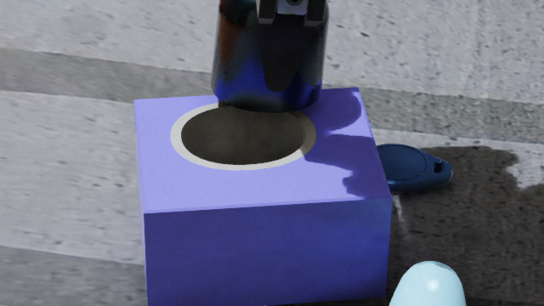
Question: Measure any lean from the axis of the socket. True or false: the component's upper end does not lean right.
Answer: false
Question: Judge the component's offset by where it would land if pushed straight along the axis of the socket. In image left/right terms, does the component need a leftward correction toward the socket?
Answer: Yes
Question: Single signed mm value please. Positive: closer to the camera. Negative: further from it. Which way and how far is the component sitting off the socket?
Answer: -19
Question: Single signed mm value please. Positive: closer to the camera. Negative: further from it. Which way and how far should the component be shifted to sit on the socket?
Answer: 19
